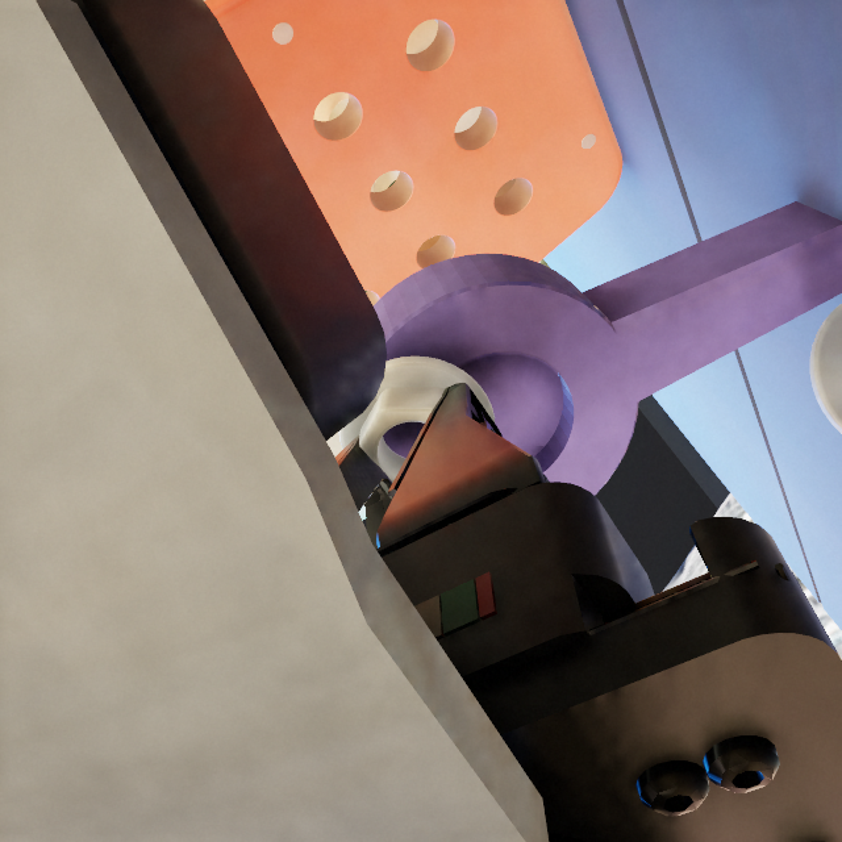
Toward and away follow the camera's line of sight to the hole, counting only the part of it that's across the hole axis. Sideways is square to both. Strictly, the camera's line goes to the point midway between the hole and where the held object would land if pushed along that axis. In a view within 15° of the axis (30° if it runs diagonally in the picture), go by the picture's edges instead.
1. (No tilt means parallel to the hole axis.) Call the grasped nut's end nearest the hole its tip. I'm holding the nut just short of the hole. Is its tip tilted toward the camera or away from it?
Away from the camera.
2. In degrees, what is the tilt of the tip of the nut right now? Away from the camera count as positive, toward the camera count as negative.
+6.0°
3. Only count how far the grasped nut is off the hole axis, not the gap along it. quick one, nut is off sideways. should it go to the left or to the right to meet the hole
to the right
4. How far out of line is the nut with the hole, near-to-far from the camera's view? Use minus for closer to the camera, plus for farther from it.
-12.0 mm
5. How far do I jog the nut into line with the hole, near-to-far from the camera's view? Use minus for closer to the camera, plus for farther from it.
+12.0 mm
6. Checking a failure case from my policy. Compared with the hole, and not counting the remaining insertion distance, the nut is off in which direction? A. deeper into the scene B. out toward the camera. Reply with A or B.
B
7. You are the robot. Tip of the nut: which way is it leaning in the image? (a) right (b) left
a
